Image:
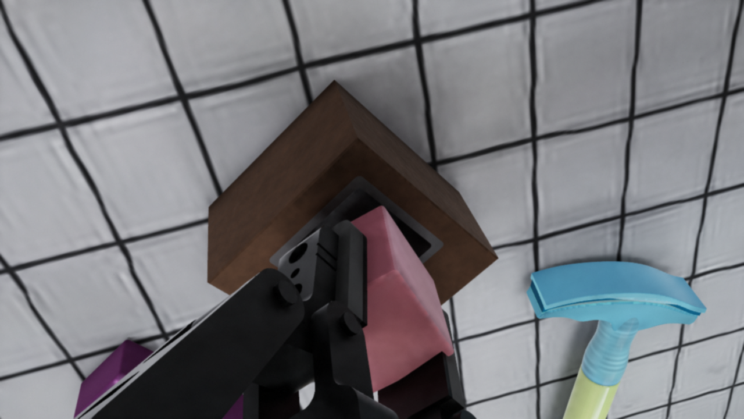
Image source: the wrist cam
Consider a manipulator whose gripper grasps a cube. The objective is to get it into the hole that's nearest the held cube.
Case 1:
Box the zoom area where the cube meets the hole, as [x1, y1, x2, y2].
[240, 130, 510, 400]
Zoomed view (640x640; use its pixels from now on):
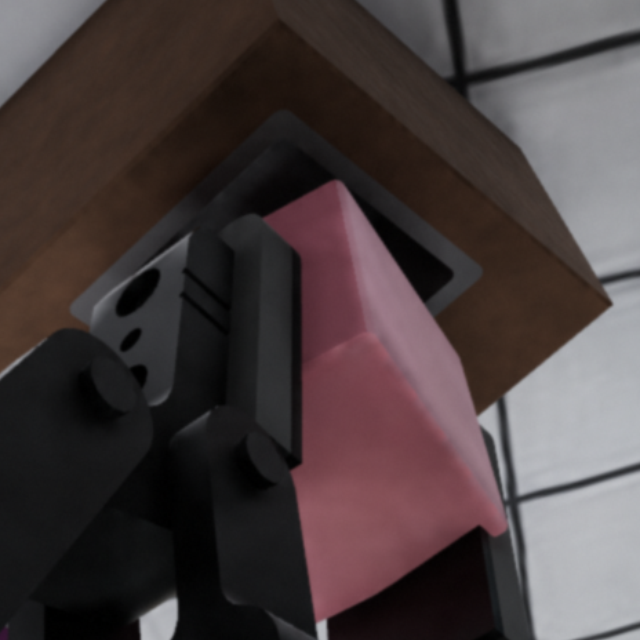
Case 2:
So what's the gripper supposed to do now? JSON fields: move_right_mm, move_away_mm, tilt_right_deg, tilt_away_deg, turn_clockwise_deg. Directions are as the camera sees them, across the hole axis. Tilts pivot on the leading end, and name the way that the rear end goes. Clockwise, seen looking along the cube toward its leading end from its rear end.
{"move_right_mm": 0.0, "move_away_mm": -2.3, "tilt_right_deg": 5, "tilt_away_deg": 6, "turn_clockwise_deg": -14}
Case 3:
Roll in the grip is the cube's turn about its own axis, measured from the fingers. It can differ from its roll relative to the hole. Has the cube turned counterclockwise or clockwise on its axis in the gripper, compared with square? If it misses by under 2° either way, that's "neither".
clockwise
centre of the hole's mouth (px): (281, 290)
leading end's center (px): (292, 328)
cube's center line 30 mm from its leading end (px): (314, 485)
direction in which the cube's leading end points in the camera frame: [-0.09, -0.49, 0.87]
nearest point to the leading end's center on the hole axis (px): (289, 314)
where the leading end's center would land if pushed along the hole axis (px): (285, 303)
